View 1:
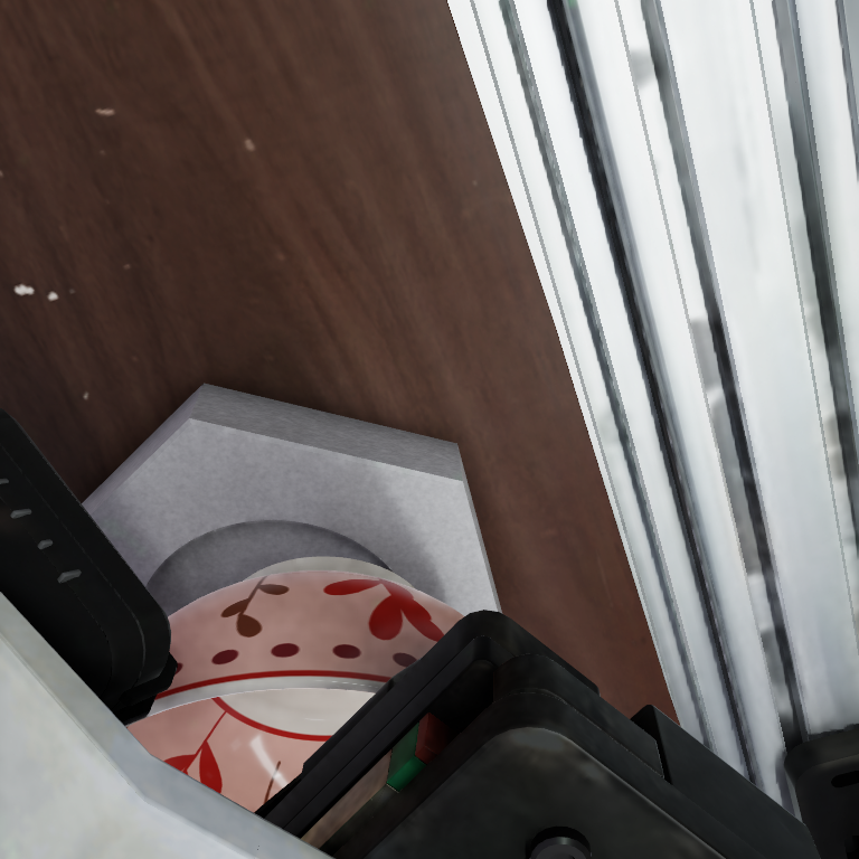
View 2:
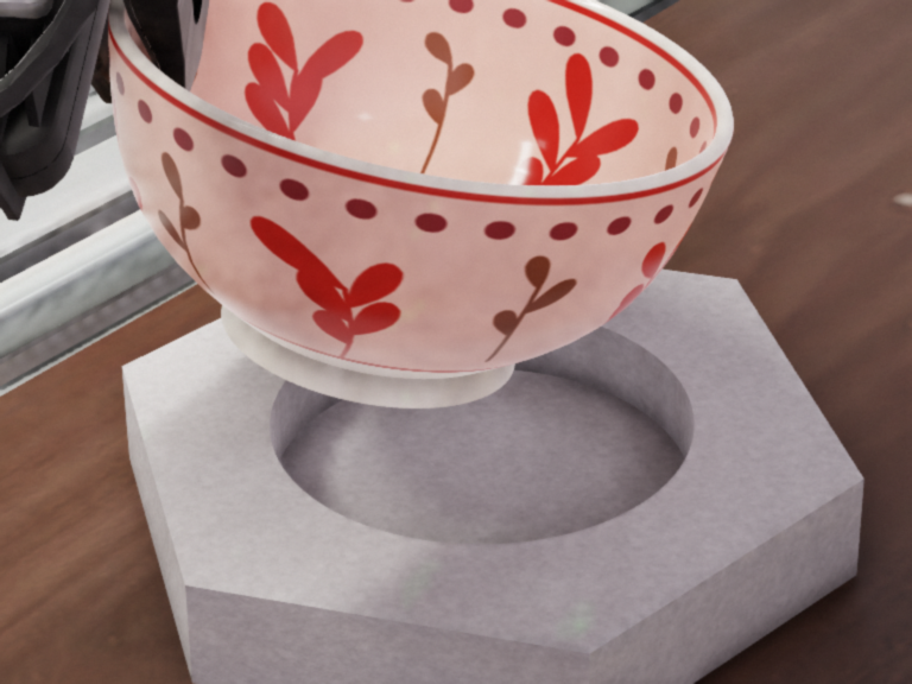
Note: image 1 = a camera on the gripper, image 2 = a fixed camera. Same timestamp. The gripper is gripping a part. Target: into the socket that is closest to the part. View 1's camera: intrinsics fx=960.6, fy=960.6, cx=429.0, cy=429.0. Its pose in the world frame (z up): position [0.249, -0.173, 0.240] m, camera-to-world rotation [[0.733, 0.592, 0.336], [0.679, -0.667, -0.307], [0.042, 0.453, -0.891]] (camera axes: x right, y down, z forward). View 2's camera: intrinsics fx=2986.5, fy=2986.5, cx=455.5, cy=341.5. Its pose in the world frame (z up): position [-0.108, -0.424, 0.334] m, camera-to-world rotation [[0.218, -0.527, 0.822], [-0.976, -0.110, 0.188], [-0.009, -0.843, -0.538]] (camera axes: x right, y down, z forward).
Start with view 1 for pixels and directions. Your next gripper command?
Tilt the part's tail end 12.9° towards the camera, pivoting on its leading end. Move the part 13 mm left and 17 mm away from the camera. Then slide it straight in.

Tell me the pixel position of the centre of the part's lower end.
(327, 628)

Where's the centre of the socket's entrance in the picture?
(278, 638)

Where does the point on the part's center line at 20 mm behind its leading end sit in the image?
(323, 692)

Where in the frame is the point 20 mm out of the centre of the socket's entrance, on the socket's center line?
(270, 687)

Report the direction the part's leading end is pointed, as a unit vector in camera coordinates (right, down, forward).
[-0.03, -0.64, 0.77]

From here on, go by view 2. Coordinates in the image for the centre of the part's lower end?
(368, 334)

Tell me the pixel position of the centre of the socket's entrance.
(481, 418)

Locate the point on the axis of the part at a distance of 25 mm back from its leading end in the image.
(393, 213)

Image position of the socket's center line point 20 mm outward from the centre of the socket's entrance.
(481, 327)

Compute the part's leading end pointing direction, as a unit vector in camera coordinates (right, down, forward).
[-0.19, 0.88, 0.44]

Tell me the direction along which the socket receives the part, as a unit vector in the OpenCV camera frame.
[0.01, 0.84, 0.54]

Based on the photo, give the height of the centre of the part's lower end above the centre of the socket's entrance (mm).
15

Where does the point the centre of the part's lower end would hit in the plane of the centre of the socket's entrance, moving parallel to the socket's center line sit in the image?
(370, 402)

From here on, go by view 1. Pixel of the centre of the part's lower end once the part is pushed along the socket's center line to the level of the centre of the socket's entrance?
(330, 593)

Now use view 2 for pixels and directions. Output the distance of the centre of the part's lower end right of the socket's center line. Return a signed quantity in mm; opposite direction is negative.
-21

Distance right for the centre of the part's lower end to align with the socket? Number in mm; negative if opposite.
21
